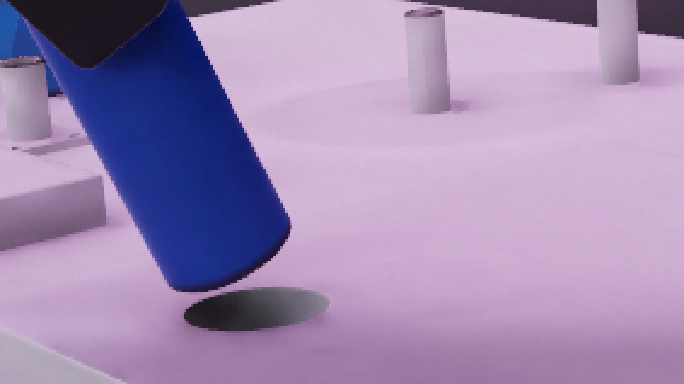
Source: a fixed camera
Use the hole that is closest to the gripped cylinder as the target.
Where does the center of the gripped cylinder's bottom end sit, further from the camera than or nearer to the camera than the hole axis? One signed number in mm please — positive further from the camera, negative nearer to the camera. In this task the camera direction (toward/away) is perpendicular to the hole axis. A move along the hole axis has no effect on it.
-2.9

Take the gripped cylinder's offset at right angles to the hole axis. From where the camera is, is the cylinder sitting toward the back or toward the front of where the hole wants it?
front

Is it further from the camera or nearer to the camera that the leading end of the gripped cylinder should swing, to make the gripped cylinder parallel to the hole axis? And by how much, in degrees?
Nearer, 10°

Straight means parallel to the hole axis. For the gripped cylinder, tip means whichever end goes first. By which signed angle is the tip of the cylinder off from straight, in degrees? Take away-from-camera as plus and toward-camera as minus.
+10°

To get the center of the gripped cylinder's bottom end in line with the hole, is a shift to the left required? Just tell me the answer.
No

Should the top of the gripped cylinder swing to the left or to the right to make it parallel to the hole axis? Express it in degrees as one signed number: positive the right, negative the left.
20

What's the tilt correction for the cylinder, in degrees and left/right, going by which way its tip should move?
20° left
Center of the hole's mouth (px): (256, 306)
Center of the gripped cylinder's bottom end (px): (230, 254)
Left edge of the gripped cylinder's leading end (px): (167, 282)
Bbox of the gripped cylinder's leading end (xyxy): [167, 214, 293, 296]
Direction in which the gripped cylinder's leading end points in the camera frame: [0.41, 0.82, 0.40]
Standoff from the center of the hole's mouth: 7.4 mm
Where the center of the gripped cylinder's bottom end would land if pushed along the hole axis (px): (236, 316)
